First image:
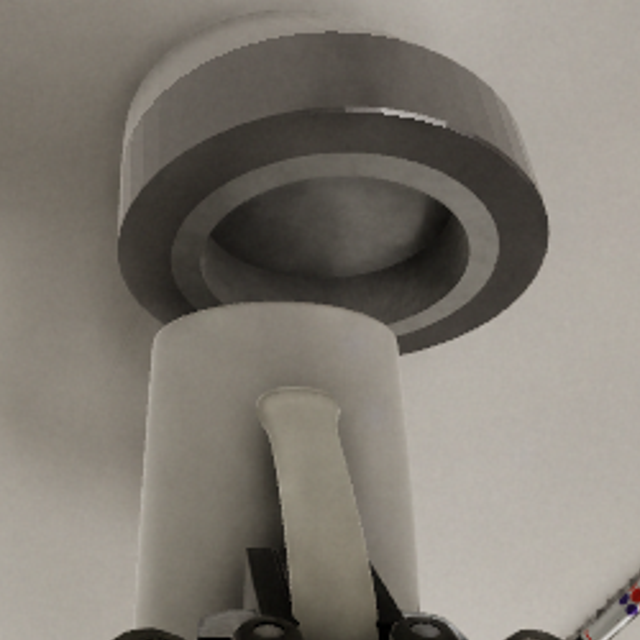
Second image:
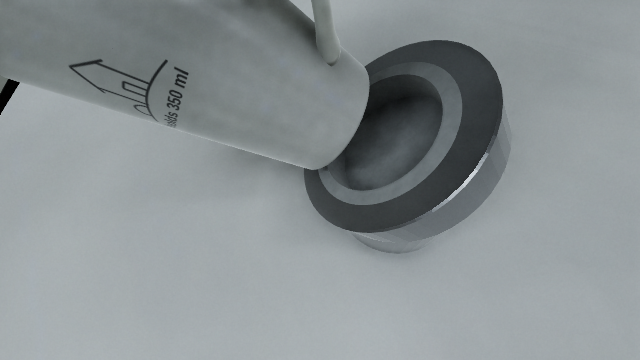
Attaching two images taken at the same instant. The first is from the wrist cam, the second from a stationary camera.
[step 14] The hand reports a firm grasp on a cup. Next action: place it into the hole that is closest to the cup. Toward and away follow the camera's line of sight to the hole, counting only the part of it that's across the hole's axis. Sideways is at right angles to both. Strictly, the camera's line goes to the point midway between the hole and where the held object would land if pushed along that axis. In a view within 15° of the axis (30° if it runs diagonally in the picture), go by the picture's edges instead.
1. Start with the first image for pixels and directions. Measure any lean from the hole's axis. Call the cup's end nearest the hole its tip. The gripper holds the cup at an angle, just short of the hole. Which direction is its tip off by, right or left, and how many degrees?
Right, 2 degrees

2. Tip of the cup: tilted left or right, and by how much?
Right by 2°

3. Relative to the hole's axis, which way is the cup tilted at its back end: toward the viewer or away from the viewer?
away

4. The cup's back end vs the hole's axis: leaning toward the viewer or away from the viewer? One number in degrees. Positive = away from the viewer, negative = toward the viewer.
12

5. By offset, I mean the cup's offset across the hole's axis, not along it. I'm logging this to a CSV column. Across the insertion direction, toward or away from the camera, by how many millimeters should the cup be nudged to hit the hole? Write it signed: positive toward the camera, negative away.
20.0

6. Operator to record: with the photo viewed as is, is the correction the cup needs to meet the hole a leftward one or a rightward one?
Rightward

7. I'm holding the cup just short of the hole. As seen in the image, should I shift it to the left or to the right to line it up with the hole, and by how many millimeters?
To the right, 19.1 mm

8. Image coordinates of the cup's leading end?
[274, 343]

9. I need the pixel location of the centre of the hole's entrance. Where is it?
[336, 265]

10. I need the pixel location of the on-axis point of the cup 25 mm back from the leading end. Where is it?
[276, 427]

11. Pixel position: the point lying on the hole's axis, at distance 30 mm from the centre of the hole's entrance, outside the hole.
[347, 360]

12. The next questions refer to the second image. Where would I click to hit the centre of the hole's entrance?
[373, 130]

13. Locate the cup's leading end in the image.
[329, 117]

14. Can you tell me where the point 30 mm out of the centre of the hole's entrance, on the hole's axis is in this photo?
[341, 100]

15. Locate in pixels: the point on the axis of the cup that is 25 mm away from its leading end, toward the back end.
[295, 99]

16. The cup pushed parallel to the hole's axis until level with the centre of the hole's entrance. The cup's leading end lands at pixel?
[341, 127]

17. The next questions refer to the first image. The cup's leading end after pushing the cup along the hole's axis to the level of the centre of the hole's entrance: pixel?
[272, 308]

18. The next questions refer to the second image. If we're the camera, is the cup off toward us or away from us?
away from us

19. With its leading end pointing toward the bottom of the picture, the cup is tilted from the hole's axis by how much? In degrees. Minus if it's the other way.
-10
